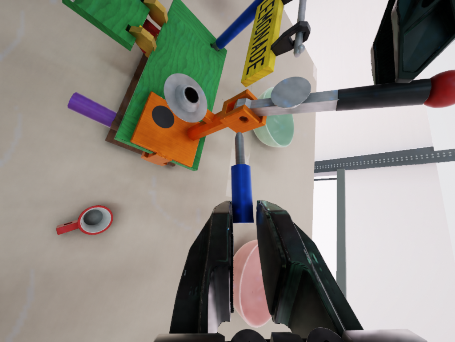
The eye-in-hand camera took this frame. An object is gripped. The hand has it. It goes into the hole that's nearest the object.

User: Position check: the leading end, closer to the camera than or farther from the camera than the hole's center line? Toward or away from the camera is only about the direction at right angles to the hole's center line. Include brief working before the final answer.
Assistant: Leading end at (239, 133), hole at (243, 119)
Gap along the axis ≈ 16.5 mm
Pushed straight in, it lands at (243, 112)
Its miss has a component of 6.8 px closer to the camera
Scale that way ≈ 0.82 px/mm
Offset = 6.8 / 0.82 = 8.3 mm
So: closer
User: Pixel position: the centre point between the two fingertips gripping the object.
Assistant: (241, 203)
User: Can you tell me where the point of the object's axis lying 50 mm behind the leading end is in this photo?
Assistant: (242, 208)
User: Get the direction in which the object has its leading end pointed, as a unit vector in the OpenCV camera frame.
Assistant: [-0.02, -0.95, 0.31]
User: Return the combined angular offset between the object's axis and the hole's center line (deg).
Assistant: 12°
